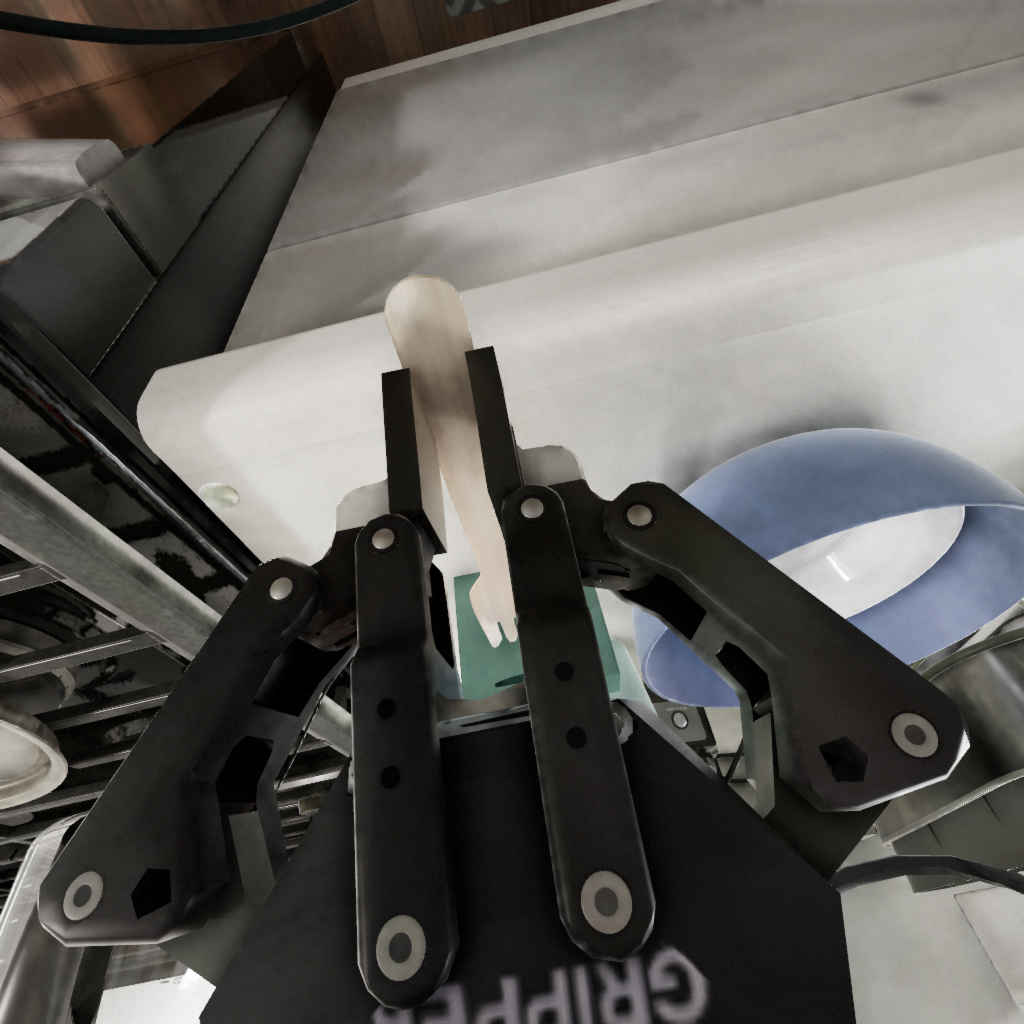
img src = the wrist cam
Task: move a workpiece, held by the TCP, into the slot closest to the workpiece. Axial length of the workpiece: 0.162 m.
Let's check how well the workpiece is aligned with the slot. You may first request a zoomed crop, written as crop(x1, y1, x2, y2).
crop(410, 470, 630, 690)
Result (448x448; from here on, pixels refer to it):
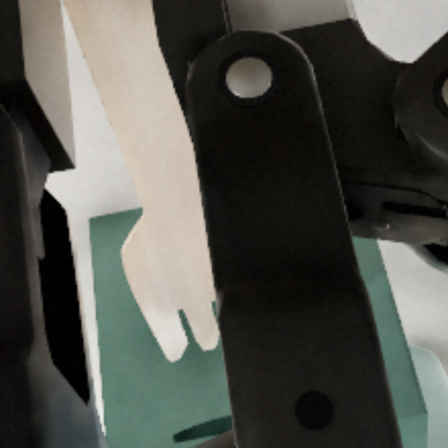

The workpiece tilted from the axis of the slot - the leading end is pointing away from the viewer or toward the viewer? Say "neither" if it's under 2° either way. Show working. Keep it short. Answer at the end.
If it were straight, the workpiece would be seen about 27° from end-on
It's seen about 27° from end-on
Its back end leans 27 - 27 = 0°
Final answer: neither

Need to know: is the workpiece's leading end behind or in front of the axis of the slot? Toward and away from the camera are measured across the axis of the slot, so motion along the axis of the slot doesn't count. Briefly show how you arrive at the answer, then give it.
Leading end at [225, 345], slot at [234, 423]
Gap along the axis ≈ 16.3 mm
Pushed straight in, it lands at [235, 378]
Its miss has a component of 41.8 px away from the viewer
Scale that way ≈ 4.24 px/mm
Offset = 41.8 / 4.24 = 9.9 mm
Final answer: Behind

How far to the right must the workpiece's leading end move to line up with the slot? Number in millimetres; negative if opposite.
-3.2

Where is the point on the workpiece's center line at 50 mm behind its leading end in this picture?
[189, 219]

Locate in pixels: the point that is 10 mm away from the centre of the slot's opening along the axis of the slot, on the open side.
[228, 404]

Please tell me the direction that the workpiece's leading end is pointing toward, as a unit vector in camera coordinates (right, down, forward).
[0.15, 0.64, 0.75]

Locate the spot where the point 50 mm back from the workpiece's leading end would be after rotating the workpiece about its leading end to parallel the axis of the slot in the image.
[188, 218]
